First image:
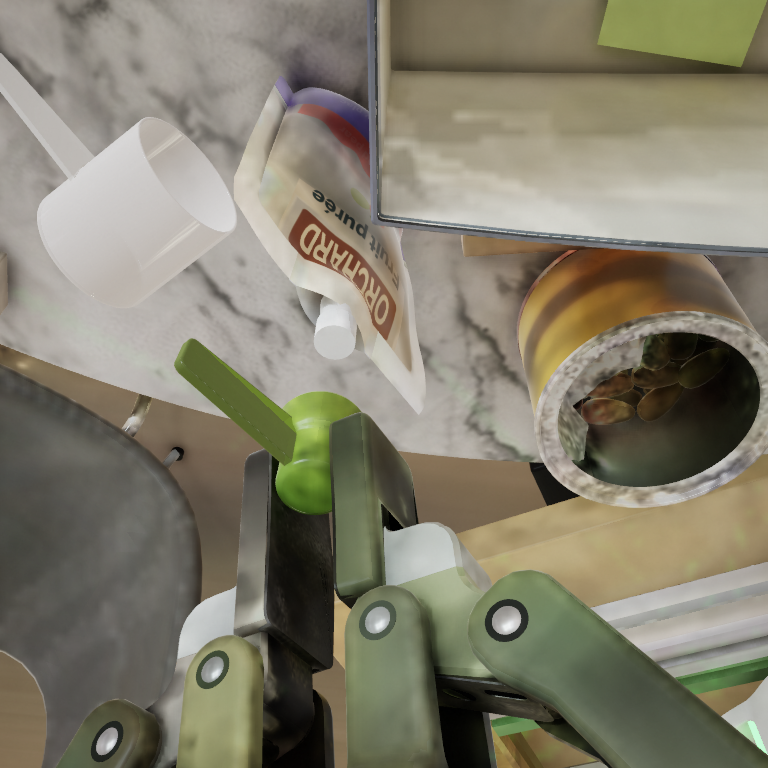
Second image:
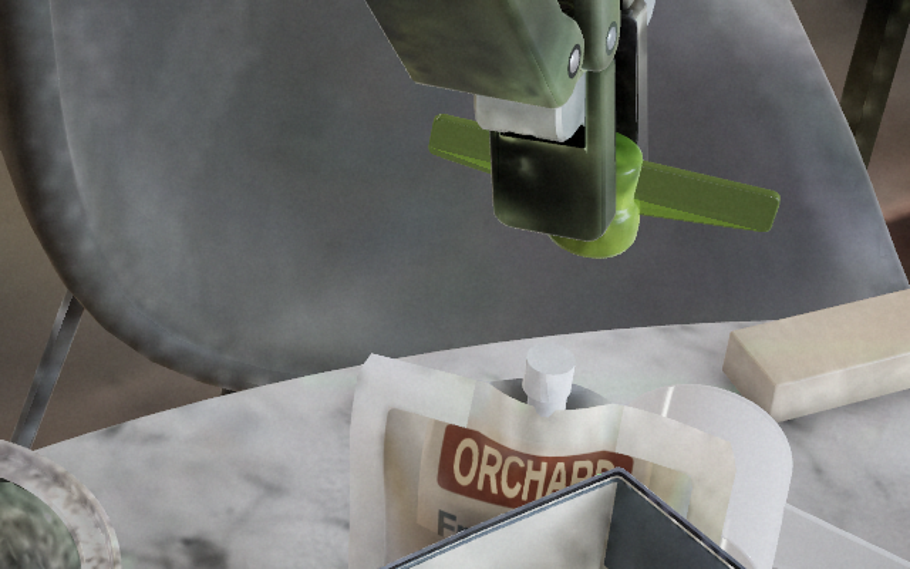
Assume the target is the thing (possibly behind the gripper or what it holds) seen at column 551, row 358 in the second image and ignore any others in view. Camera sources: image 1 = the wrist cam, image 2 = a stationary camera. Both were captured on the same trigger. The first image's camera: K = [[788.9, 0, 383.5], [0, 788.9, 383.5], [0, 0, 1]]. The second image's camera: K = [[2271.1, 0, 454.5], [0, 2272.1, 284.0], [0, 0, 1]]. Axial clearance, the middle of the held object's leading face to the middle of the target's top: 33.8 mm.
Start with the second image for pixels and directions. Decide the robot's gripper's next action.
Swing the held object's rear end 4 degrees left and 3 degrees farther from the camera, pivoting on its leading end. Shift the held object 2.9 mm left and 2.5 mm farther from the camera. Then slide it straight on.
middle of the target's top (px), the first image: [334, 342]
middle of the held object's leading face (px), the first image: [323, 422]
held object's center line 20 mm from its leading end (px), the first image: [313, 488]
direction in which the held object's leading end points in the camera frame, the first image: [0.02, -0.54, 0.84]
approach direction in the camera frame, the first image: [0.01, -0.61, 0.80]
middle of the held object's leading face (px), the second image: [586, 234]
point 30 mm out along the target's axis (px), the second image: [570, 239]
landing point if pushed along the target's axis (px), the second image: [564, 369]
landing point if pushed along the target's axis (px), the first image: [333, 328]
